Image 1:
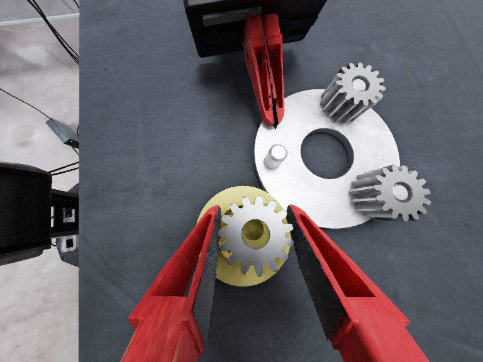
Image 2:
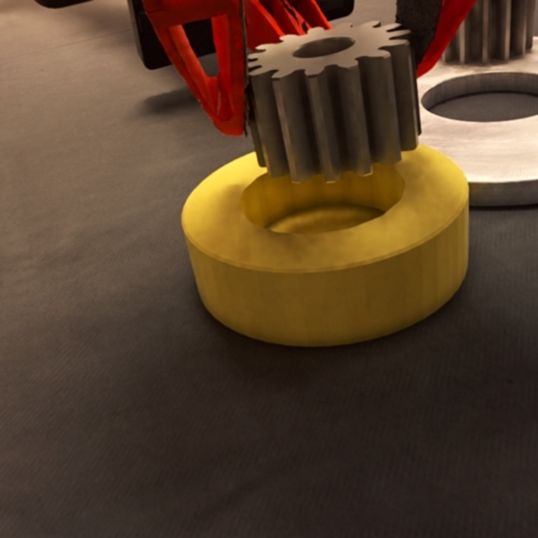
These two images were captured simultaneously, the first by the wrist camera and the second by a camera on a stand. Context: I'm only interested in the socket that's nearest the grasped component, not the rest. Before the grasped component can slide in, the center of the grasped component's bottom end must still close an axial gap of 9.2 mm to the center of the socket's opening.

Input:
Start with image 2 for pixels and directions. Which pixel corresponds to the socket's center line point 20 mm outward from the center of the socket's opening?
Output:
(311, 118)
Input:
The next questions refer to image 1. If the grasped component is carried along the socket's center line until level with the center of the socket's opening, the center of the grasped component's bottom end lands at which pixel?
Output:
(252, 227)
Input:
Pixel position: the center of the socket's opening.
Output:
(243, 233)
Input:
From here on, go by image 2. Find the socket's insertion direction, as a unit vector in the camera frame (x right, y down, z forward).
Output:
[0.15, 0.83, 0.54]
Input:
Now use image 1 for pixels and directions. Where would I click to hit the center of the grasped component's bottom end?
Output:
(253, 229)
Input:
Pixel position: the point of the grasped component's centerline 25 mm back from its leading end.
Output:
(255, 233)
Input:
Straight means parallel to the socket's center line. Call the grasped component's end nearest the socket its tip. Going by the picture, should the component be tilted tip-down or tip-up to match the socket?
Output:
tip-up
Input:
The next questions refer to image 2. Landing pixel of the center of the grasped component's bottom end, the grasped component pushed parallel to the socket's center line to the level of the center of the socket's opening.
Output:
(341, 178)
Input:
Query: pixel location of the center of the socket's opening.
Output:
(320, 191)
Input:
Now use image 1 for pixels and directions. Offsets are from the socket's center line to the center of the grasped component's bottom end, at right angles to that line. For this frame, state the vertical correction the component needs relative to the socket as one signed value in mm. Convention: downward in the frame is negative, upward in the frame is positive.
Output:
-4.3 mm
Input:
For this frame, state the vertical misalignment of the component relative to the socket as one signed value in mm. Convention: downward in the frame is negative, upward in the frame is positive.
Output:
+4.3 mm
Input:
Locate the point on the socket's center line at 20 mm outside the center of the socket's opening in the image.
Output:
(244, 238)
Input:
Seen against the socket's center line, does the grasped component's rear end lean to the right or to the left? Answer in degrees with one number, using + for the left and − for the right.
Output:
3
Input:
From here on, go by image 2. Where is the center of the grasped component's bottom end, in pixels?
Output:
(338, 146)
